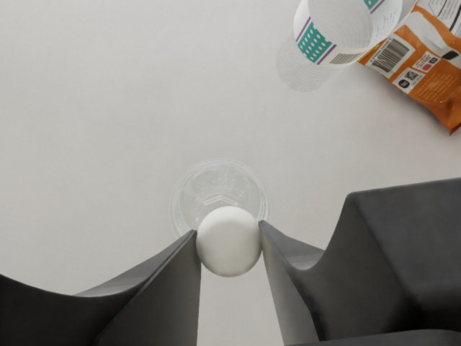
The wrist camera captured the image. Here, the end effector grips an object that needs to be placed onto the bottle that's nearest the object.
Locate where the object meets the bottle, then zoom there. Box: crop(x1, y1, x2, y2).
crop(140, 160, 280, 300)
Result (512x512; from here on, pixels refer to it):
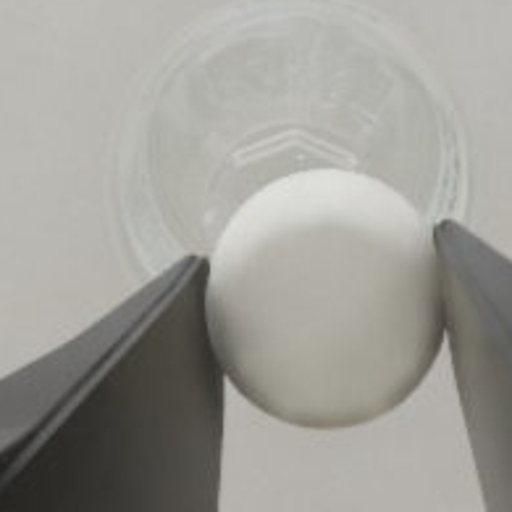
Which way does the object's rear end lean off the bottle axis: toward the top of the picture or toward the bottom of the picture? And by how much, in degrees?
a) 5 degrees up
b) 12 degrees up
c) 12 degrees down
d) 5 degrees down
d
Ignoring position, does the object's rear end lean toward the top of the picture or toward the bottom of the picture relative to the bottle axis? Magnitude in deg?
down, 5 degrees
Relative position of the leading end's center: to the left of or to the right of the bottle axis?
right
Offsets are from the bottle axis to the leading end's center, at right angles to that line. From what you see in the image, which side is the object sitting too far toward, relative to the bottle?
The right
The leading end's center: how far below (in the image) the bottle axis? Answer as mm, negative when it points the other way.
6
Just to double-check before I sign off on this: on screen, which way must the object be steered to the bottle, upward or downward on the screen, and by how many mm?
Upward, 6 mm
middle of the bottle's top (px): x=293, y=224
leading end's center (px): x=327, y=283
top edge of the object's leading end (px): x=327, y=169
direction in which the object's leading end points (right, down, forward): [0.02, -0.10, 0.99]
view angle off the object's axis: 18 degrees
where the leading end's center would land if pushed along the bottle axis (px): x=325, y=269
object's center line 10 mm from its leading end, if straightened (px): x=329, y=303
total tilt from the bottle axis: 5 degrees
